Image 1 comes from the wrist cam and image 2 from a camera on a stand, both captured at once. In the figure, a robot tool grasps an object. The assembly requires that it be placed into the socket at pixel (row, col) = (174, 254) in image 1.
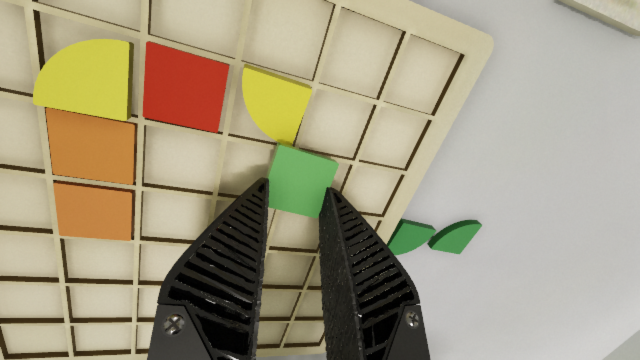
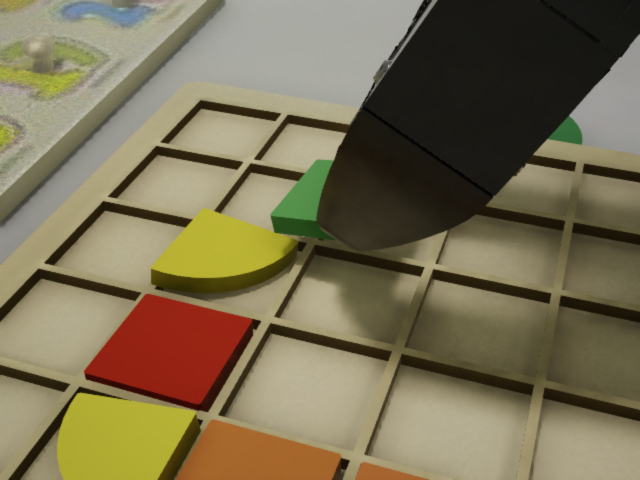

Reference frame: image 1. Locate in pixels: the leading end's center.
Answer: (297, 180)
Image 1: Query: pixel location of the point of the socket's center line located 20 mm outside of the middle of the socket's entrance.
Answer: (255, 199)
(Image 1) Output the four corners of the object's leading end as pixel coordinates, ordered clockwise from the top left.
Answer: (277, 141), (335, 160), (314, 213), (258, 200)
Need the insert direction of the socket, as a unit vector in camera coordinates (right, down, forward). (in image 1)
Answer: [-0.22, -0.50, 0.84]
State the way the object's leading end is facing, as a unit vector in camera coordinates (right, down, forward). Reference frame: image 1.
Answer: [-0.26, -0.34, 0.90]
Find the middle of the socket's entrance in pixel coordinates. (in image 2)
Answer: (351, 291)
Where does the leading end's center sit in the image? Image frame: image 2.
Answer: (346, 207)
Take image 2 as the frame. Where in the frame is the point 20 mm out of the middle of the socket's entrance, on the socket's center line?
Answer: (353, 220)
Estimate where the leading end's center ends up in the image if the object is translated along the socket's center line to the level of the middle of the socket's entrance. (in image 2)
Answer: (345, 244)
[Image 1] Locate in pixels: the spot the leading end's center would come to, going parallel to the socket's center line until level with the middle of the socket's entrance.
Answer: (293, 168)
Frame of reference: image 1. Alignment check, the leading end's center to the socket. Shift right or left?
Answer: Left
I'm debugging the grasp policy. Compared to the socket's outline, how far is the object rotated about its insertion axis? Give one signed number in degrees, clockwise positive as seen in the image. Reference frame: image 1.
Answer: 6°
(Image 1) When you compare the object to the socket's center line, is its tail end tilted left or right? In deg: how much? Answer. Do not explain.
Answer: 3 degrees right
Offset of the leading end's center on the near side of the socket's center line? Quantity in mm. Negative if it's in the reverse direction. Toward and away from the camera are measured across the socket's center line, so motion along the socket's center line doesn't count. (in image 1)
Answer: 0
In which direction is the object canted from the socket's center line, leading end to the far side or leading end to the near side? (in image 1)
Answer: Far side
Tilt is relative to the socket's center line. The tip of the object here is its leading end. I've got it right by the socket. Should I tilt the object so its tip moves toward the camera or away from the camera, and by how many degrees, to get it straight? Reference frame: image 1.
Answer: Tip toward the camera, 9°
